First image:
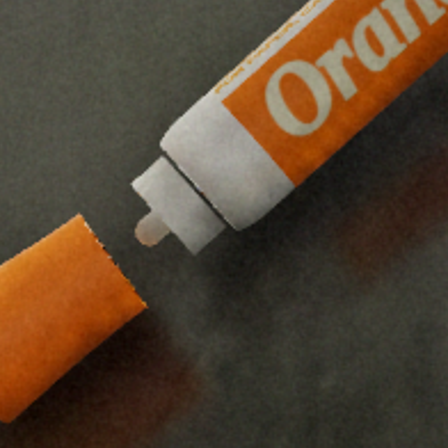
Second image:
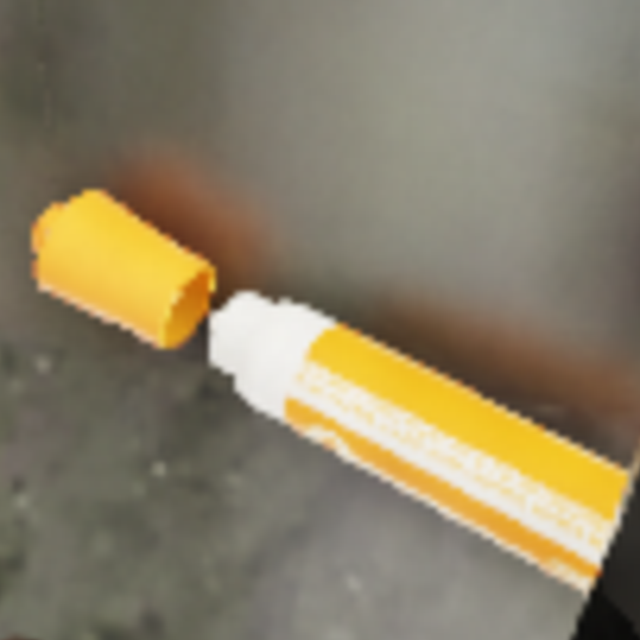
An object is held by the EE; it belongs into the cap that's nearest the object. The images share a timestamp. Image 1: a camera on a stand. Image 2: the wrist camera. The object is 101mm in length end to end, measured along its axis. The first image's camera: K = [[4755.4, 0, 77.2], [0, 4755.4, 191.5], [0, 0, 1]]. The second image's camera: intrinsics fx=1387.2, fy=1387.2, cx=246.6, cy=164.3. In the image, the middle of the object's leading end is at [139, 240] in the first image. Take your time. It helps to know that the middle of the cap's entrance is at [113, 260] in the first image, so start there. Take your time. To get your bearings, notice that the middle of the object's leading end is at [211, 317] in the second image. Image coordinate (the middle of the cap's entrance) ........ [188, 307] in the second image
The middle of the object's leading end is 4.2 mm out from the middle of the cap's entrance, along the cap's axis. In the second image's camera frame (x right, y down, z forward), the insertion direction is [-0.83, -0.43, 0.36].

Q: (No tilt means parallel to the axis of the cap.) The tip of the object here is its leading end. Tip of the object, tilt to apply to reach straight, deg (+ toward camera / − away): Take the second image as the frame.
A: 6°
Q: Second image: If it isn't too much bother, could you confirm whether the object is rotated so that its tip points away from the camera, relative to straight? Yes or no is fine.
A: Yes
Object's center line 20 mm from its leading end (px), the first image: [253, 138]
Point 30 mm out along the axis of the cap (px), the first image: [299, 124]
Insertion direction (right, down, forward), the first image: [-0.81, 0.59, 0.01]
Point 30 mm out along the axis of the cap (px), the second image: [350, 399]
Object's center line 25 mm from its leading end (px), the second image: [345, 389]
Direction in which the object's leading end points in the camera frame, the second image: [-0.81, -0.38, 0.45]
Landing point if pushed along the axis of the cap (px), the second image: [189, 305]
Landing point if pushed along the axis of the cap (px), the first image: [112, 260]
